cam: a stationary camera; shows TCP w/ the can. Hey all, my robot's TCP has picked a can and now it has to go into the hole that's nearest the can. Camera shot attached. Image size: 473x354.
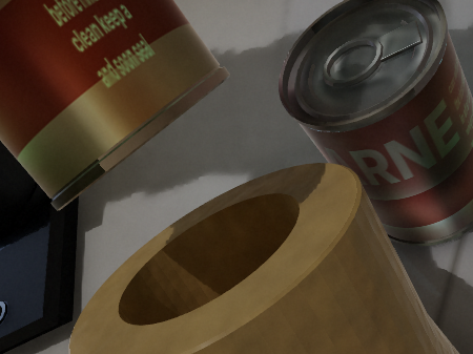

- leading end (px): x=144, y=143
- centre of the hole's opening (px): x=205, y=253
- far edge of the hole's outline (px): x=189, y=227
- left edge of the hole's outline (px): x=118, y=311
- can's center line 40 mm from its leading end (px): x=34, y=3
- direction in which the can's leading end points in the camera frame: [0.60, 0.76, 0.24]
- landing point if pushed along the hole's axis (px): x=212, y=247

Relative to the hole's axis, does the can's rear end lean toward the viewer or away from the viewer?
away

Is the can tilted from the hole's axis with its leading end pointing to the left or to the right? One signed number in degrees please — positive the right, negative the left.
5.0

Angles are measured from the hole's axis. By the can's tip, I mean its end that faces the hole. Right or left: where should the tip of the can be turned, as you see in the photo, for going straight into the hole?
left

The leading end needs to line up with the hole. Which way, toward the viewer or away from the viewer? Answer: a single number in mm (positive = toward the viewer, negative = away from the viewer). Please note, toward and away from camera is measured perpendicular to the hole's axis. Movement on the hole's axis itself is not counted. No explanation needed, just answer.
1.0

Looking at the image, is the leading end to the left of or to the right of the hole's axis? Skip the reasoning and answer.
right

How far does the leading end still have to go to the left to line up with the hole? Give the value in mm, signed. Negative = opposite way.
2.3
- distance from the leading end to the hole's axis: 2.6 mm
